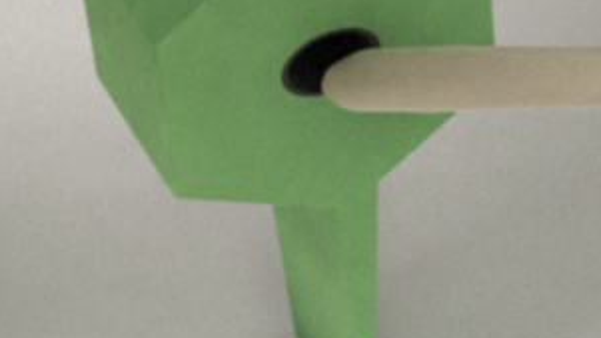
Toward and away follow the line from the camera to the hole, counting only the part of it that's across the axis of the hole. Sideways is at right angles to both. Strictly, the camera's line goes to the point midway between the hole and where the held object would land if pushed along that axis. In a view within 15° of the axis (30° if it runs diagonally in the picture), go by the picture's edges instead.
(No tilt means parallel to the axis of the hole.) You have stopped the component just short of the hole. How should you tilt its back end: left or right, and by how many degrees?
Left, 22°
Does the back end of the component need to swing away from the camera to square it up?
Yes
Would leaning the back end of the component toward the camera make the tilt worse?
Yes
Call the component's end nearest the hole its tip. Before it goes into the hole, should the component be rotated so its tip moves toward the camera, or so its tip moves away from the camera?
It should be rotated so its tip moves toward the camera.
